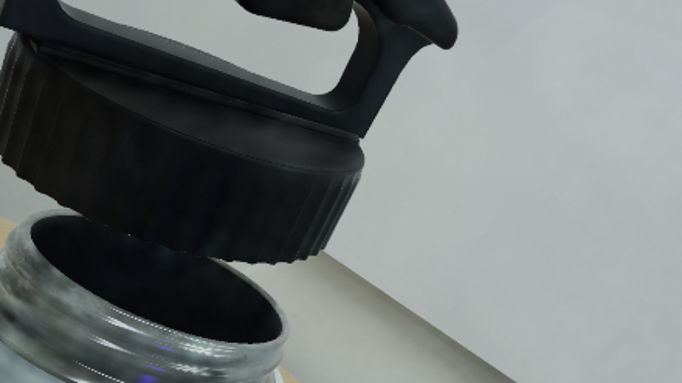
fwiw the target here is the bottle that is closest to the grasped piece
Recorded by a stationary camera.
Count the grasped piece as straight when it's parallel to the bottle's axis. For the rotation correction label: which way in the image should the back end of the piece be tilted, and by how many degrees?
Right, 5.8°
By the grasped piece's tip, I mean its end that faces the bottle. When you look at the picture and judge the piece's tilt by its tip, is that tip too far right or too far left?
The tip is too far right.
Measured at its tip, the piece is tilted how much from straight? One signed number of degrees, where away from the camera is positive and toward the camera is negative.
+9.4°
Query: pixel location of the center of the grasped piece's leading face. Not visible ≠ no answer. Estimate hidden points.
(176, 180)
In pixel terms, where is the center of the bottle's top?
(169, 274)
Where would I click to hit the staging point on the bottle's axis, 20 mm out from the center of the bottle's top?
(212, 194)
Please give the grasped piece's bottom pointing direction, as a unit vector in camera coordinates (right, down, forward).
[-0.46, 0.84, 0.28]
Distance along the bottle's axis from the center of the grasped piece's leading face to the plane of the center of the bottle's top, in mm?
19.1 mm
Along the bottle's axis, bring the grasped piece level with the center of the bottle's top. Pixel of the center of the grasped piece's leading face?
(135, 258)
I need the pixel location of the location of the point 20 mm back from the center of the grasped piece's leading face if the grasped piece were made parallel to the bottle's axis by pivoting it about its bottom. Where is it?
(220, 97)
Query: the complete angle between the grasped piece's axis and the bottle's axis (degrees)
11.0°
